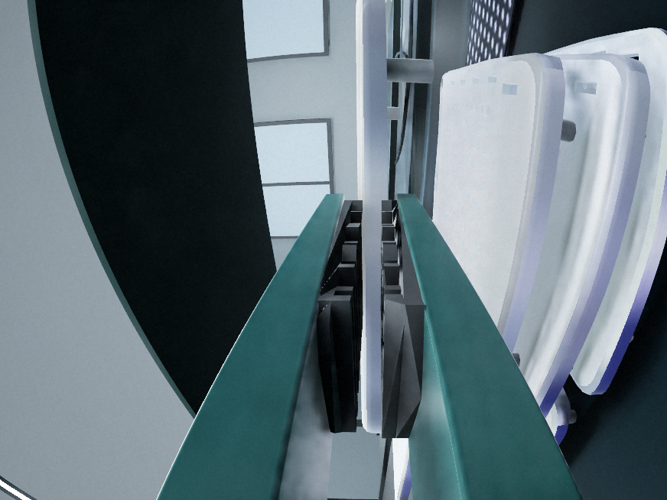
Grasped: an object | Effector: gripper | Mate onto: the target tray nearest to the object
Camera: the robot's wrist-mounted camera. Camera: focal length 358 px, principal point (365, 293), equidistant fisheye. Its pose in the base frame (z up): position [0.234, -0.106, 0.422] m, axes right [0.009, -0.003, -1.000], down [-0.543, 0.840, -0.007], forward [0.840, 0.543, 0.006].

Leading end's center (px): (409, 207)
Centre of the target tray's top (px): (459, 208)
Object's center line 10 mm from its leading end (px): (382, 207)
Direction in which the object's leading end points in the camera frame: [1.00, -0.01, 0.00]
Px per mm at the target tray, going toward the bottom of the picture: 2.5
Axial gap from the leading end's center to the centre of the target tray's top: 2.1 cm
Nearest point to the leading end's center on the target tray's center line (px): (407, 206)
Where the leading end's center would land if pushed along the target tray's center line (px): (465, 209)
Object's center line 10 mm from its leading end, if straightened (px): (382, 206)
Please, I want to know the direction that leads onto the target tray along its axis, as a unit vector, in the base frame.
[0.00, 0.00, -1.00]
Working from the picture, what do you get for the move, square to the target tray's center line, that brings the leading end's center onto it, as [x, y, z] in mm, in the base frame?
[9.5, 2.8, 0.0]
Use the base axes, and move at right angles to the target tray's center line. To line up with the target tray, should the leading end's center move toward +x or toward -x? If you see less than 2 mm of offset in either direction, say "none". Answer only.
+x
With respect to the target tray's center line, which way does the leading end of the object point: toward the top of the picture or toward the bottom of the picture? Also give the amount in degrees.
Up, 1°
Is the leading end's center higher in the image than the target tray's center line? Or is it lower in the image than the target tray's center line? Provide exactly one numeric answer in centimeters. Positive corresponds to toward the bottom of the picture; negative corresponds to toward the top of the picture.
0.0
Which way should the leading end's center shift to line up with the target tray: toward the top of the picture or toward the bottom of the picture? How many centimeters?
0.0 cm
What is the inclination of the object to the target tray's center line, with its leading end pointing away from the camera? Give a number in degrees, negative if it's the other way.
1
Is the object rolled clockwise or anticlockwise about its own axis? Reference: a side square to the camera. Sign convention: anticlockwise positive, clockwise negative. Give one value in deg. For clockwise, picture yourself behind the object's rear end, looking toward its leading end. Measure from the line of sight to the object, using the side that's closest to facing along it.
-8
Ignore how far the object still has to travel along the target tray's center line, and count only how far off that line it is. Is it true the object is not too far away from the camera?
Yes
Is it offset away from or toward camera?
Toward
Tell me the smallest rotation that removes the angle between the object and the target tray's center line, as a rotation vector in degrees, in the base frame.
[1, 1, 0]
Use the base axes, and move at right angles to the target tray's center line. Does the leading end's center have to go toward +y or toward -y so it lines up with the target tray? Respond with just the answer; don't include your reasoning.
+y
